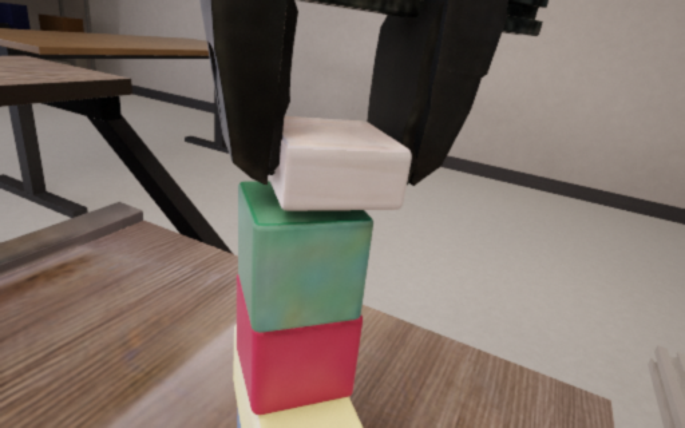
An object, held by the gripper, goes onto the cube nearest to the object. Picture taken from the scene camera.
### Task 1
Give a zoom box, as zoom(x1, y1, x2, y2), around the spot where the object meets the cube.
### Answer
zoom(130, 0, 480, 350)
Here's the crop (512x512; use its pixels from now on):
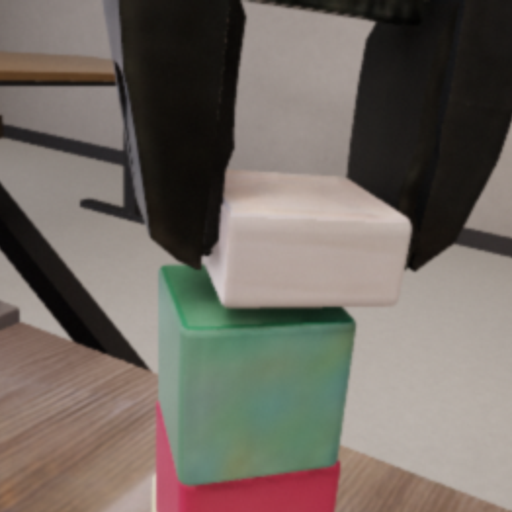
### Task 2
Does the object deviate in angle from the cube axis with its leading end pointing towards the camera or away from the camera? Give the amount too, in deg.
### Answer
0 degrees
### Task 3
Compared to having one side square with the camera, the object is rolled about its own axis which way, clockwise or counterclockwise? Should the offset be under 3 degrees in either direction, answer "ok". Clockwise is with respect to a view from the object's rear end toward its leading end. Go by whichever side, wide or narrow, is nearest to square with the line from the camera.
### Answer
counterclockwise
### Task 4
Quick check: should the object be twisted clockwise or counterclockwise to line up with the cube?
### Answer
counterclockwise
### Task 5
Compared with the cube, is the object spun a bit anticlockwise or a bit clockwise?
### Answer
clockwise
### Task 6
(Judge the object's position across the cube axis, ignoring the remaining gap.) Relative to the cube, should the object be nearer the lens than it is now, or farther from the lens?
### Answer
Nearer
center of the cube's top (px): (252, 290)
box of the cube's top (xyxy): [156, 261, 362, 330]
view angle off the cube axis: 68 degrees
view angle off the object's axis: 70 degrees
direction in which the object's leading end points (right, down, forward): [-0.12, 0.91, 0.39]
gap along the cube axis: 2.9 mm
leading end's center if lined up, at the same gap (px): (253, 275)
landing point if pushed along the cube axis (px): (287, 291)
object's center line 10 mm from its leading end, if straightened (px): (294, 221)
